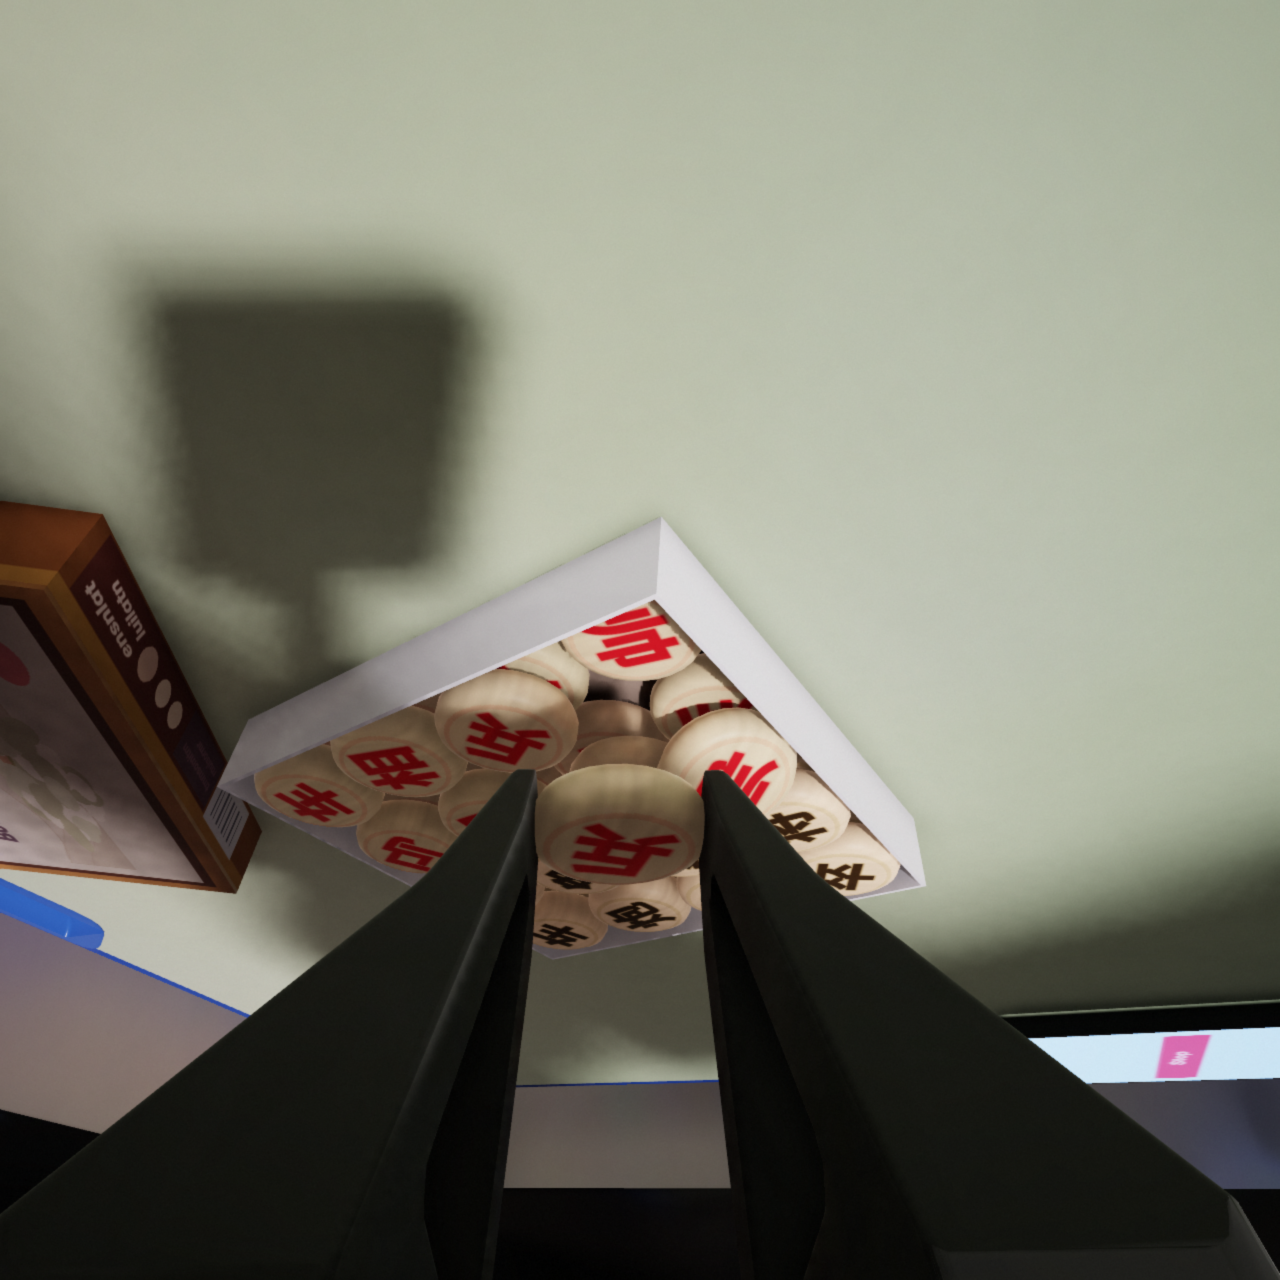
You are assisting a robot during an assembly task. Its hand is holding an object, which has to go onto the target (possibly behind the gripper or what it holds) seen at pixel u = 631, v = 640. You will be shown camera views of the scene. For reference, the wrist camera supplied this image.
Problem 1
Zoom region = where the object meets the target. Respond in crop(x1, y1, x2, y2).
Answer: crop(470, 520, 840, 890)
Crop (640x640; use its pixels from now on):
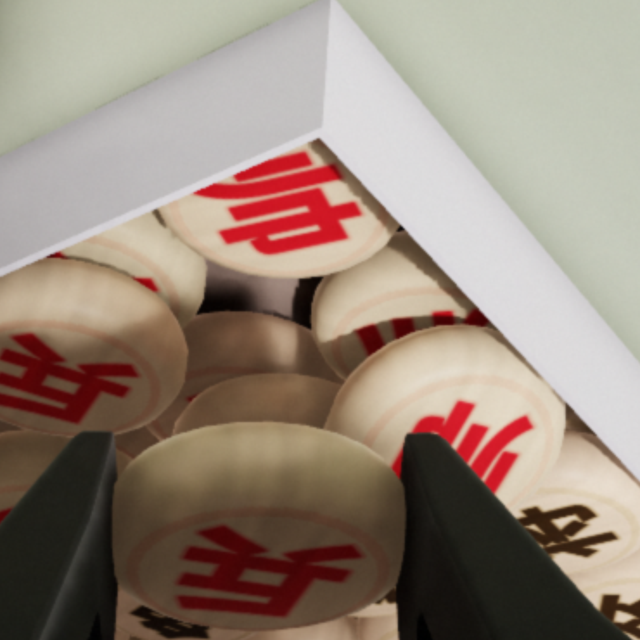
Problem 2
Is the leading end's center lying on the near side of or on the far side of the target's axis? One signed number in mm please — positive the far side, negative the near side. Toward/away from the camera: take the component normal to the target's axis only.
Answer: 4.3
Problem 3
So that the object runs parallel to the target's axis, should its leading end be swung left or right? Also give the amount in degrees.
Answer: 4° right
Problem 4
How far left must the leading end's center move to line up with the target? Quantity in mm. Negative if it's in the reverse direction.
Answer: 0.4
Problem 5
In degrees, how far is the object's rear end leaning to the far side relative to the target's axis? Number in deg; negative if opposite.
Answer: -1
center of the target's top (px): [278, 208]
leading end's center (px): [258, 490]
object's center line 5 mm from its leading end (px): [258, 542]
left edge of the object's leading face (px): [112, 487]
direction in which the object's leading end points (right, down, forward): [-0.02, -0.74, 0.67]
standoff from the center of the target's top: 28.9 mm
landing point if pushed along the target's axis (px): [280, 236]
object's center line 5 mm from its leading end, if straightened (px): [253, 542]
